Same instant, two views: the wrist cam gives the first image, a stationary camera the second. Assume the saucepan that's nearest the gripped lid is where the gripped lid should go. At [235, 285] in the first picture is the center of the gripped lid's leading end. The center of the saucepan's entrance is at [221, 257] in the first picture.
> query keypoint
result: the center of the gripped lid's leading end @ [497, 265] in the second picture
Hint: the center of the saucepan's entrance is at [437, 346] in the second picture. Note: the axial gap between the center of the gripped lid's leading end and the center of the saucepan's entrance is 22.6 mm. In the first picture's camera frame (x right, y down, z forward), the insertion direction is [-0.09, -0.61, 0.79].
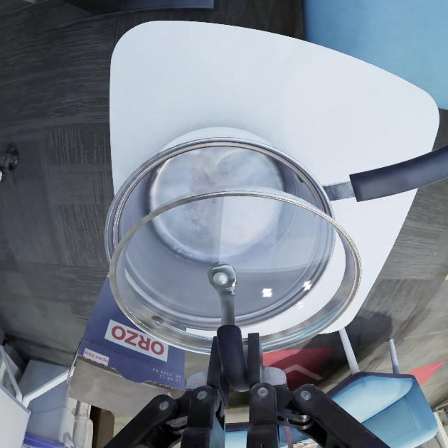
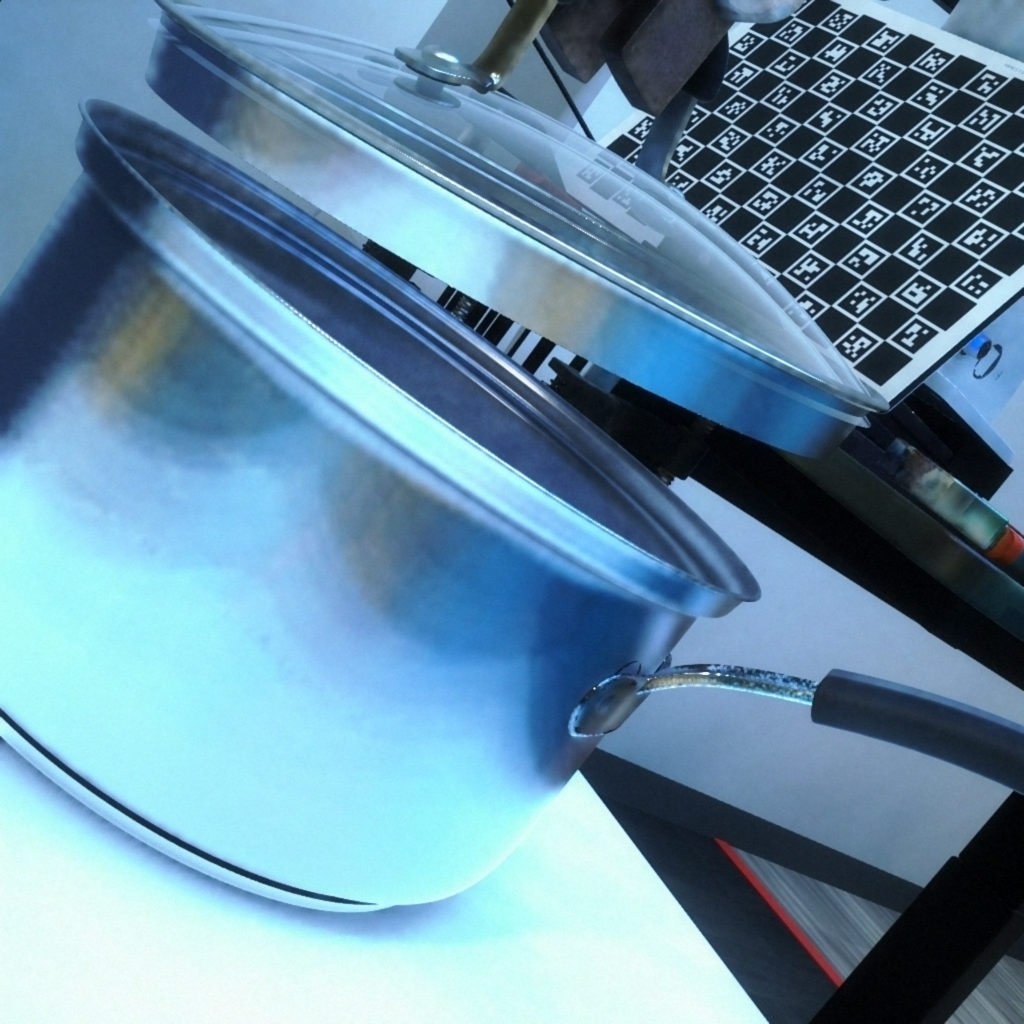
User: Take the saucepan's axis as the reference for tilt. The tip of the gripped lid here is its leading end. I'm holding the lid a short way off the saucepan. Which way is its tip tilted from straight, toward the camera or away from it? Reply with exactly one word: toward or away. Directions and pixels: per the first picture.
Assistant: toward
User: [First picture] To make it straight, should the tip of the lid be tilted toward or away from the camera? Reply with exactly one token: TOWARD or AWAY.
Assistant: AWAY
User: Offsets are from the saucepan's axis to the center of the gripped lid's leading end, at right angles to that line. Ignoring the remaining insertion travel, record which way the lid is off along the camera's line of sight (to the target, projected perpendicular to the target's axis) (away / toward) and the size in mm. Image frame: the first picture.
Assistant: Away, 8 mm
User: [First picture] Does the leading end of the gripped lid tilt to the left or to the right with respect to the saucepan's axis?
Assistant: right
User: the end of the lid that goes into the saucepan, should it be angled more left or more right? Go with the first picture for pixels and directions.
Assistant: left
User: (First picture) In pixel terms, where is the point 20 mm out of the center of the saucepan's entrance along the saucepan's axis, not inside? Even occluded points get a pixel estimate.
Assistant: [222, 275]
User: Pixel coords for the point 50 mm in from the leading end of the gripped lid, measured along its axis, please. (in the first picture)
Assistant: [238, 351]
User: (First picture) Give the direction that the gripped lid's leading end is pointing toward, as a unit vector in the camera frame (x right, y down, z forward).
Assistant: [-0.04, -0.71, 0.71]
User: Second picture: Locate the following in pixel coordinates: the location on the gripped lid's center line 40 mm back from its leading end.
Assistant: [592, 90]
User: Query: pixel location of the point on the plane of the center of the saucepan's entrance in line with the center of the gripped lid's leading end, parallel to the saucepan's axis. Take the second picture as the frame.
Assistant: [435, 352]
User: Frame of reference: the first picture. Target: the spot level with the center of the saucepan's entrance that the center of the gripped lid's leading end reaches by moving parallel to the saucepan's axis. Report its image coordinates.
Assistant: [233, 265]
